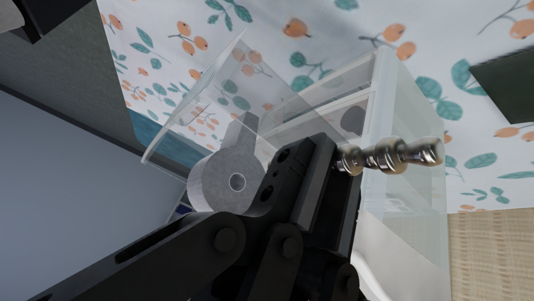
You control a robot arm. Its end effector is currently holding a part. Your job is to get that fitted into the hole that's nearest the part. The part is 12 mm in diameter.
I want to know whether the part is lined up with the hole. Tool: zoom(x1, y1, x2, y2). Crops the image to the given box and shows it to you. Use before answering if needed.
zoom(190, 140, 300, 250)
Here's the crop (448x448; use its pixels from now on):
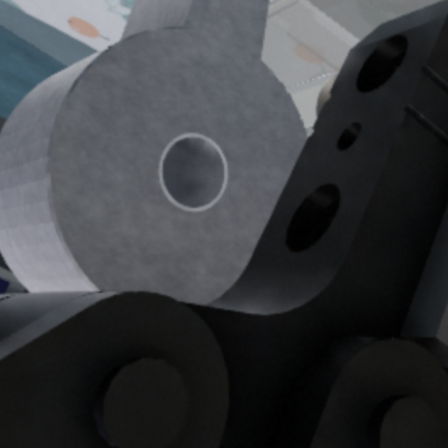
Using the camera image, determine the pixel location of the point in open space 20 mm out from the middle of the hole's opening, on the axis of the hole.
(252,160)
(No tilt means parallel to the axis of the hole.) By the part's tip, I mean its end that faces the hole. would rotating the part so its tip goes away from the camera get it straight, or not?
no
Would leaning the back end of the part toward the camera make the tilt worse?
Yes
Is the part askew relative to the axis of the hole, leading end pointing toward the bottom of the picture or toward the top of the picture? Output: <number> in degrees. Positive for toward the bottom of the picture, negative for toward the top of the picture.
-4
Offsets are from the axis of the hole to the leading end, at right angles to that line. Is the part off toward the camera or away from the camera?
toward the camera
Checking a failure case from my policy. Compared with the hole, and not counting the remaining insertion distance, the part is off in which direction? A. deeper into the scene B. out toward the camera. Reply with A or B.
B
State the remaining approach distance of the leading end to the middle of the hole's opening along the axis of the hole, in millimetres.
49.8 mm
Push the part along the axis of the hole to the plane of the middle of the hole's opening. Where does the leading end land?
(180,153)
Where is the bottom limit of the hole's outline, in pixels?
(201,206)
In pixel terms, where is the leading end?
(348,112)
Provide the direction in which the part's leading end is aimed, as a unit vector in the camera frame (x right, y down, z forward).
[-0.52, 0.12, 0.85]
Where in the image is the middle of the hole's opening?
(194,172)
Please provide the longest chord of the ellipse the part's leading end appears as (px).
87 px
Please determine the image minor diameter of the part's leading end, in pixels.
72 px
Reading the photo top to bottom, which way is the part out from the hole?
Toward the top
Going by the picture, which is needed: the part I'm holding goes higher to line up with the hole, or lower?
lower
